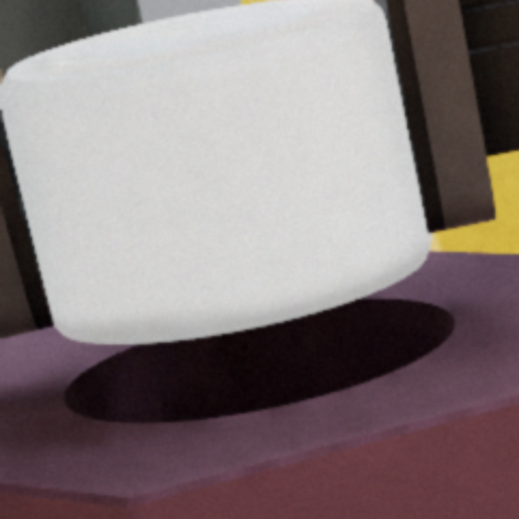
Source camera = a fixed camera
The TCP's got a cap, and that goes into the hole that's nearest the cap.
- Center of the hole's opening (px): (260, 357)
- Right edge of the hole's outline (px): (455, 317)
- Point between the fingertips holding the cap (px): (226, 196)
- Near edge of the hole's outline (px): (270, 408)
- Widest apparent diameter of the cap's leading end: 392 px
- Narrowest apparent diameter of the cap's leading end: 81 px
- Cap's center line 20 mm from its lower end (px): (201, 87)
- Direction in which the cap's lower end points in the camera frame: [0.17, 0.96, 0.21]
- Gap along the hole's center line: 0.74 cm
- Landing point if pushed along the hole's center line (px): (258, 362)
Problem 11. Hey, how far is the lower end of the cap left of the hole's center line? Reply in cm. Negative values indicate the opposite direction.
0.03
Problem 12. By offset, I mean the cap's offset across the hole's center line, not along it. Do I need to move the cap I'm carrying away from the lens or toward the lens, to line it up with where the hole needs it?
I need to move it away from the lens.
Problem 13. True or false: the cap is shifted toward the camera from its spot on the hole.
True
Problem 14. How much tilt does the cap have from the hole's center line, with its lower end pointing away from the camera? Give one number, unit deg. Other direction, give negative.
-1
